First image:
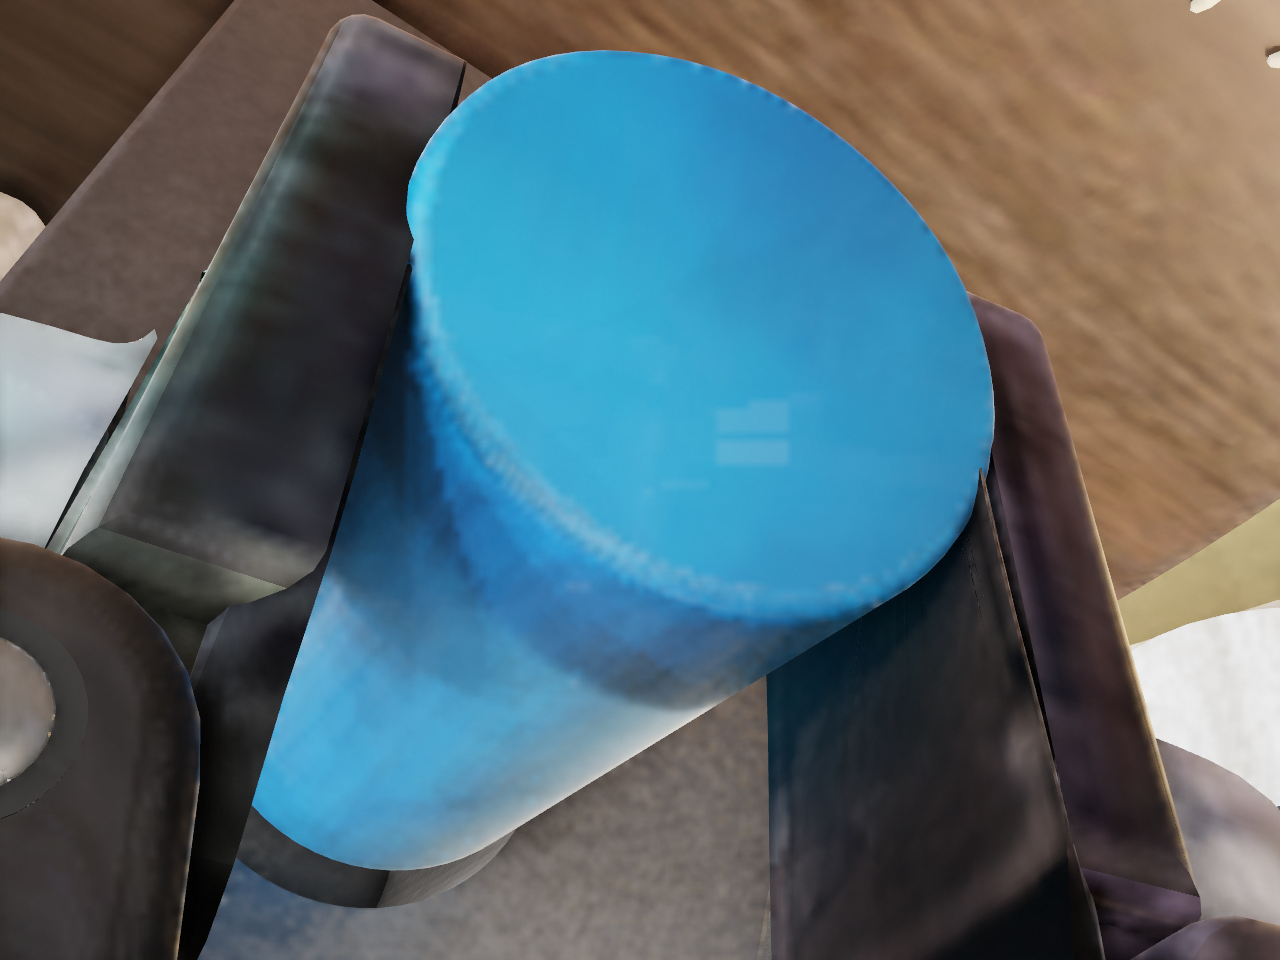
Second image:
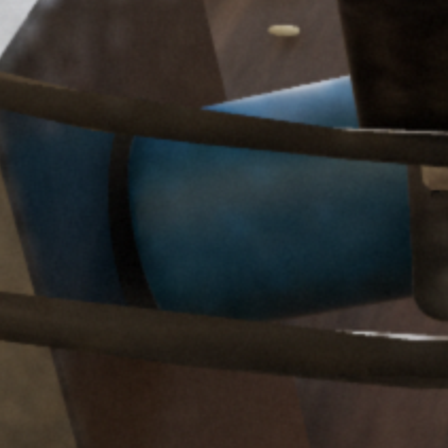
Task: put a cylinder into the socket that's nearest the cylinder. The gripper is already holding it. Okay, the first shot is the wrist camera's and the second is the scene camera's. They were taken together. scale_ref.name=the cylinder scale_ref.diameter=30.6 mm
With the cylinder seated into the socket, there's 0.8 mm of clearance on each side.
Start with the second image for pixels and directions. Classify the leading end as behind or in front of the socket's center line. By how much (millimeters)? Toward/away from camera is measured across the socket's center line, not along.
0 mm
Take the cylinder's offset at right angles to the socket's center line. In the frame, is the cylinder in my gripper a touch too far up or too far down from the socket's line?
down
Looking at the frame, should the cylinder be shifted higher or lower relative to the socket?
Higher
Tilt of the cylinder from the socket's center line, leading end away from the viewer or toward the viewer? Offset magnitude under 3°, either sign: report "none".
none
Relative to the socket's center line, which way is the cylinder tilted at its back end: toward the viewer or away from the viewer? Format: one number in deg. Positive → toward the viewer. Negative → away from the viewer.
-1
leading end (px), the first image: (395,684)
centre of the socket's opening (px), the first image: (368,710)
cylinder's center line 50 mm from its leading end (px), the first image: (651,397)
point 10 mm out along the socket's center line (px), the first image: (414,666)
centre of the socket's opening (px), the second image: (148,214)
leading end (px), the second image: (166,229)
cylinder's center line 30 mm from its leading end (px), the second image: (378,187)
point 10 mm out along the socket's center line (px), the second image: (218,210)
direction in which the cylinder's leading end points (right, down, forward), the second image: [-0.89, 0.22, 0.39]
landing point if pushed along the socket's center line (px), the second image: (150,230)
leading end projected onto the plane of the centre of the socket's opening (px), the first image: (385,694)
